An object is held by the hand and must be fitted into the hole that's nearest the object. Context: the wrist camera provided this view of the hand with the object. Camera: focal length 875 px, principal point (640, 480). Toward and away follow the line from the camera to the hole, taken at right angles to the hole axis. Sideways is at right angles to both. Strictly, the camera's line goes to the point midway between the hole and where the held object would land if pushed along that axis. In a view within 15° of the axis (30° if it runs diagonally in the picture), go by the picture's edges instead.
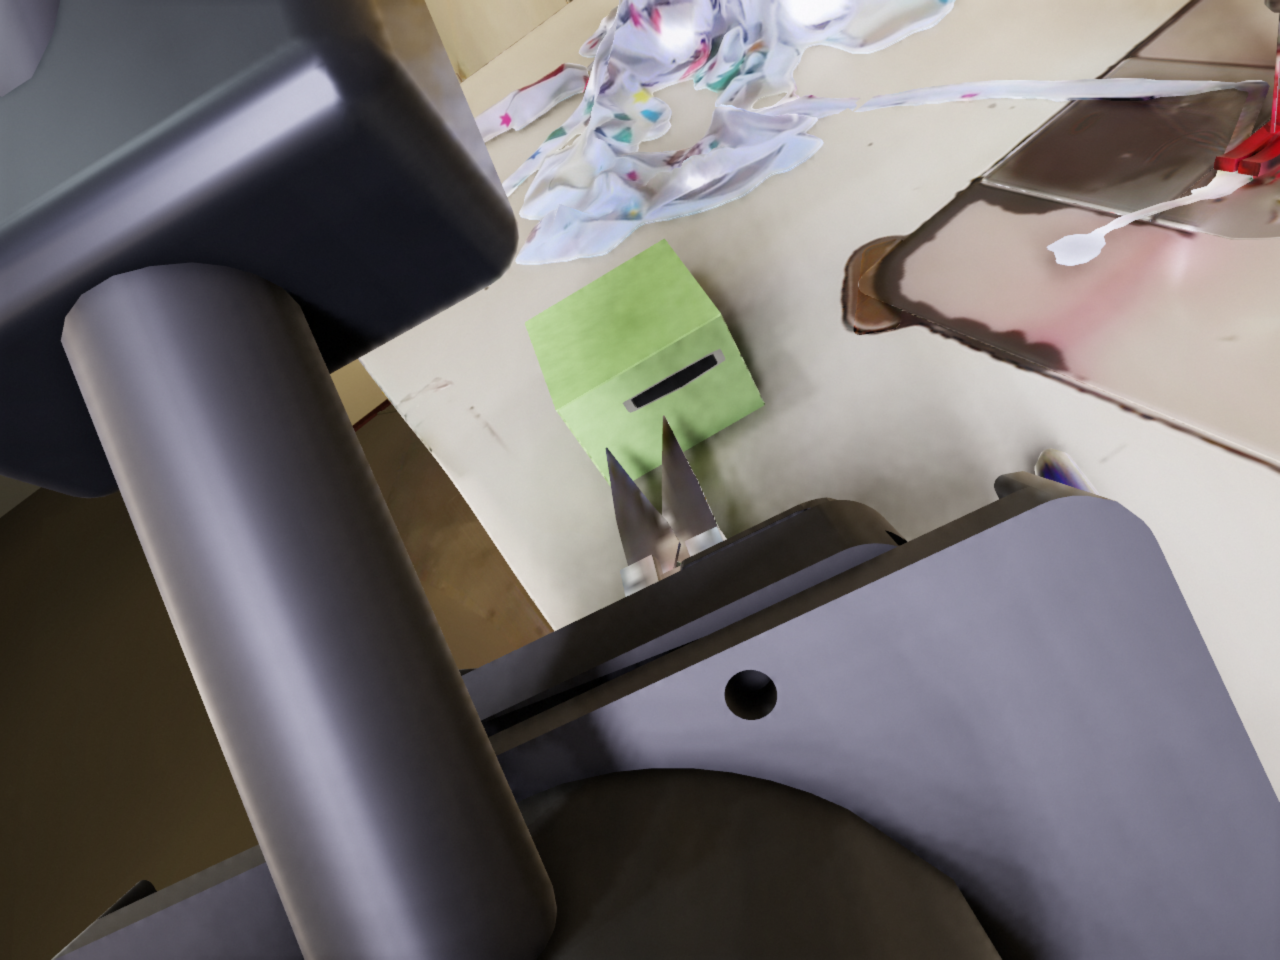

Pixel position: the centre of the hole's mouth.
(674, 382)
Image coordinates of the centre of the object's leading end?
(635, 431)
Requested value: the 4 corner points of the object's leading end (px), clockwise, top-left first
(604, 445), (664, 414), (666, 418), (606, 448)
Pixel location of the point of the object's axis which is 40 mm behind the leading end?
(676, 553)
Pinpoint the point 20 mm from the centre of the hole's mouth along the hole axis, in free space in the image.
(699, 424)
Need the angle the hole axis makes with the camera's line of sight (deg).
36 degrees
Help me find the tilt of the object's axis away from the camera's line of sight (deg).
44 degrees
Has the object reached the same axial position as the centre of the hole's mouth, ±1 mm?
no
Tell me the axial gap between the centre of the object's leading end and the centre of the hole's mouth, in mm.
9 mm
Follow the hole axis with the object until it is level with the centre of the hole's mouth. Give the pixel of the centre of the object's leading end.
(626, 412)
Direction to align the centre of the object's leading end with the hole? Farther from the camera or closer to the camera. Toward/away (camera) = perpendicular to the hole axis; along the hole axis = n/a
closer
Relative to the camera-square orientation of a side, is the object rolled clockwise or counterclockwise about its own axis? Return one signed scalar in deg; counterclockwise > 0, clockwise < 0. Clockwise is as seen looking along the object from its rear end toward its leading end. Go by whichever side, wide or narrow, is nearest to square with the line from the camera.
12
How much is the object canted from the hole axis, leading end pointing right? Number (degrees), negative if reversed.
5
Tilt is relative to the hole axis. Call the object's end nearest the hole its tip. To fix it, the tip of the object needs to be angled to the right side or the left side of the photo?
It needs to be angled to the left side.
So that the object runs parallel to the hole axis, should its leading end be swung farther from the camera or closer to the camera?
farther
